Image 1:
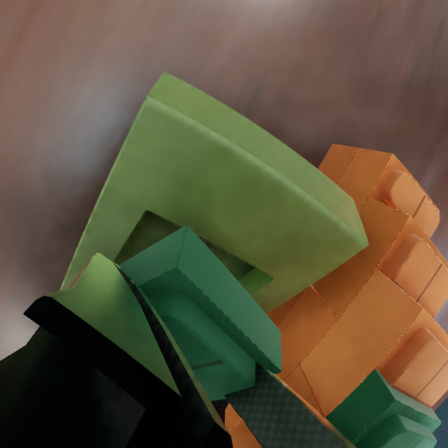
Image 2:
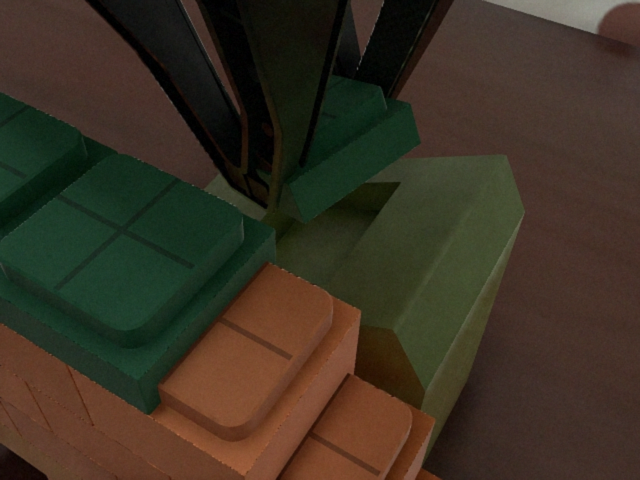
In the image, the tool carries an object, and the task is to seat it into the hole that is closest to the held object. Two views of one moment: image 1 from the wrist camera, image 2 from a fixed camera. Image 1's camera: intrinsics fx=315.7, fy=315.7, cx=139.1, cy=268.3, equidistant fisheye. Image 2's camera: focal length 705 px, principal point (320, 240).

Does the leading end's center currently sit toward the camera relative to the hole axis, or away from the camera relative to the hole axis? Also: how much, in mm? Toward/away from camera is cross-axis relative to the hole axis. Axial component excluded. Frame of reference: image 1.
toward, 10.9 mm
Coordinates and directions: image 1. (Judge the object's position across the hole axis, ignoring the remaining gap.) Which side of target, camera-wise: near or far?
Near.
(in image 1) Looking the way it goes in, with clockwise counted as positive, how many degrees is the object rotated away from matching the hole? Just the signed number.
+20
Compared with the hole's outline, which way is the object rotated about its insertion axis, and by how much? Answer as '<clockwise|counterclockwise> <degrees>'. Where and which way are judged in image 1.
clockwise 20
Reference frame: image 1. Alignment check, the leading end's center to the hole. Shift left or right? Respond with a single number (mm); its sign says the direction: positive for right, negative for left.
-0.7
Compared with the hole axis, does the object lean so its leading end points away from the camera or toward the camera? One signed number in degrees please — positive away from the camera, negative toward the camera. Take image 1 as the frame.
+6
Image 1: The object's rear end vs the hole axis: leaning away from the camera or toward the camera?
toward
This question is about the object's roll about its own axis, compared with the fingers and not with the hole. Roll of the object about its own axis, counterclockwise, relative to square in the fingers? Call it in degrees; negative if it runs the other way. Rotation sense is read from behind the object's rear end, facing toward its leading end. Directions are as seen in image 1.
-9
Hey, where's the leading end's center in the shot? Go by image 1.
(175, 313)
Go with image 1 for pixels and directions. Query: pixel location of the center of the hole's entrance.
(178, 282)
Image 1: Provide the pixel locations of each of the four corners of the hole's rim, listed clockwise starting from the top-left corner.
(146, 209), (275, 278), (199, 330), (98, 285)
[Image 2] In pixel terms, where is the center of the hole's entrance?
(307, 228)
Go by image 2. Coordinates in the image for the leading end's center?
(321, 163)
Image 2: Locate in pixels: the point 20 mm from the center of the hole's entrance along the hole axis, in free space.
(269, 158)
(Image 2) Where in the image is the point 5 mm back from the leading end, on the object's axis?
(313, 144)
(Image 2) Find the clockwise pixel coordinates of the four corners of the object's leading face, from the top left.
(228, 183), (334, 115), (421, 143), (304, 224)
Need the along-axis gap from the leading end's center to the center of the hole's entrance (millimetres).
15.7 mm
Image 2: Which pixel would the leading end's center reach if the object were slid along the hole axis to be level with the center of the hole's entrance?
(349, 219)
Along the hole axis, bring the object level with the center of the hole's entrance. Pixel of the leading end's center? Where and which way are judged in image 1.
(187, 255)
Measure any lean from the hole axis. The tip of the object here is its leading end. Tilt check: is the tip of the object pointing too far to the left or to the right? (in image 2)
left
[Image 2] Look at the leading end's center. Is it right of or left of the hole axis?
right
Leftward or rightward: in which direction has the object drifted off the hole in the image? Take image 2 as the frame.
Rightward
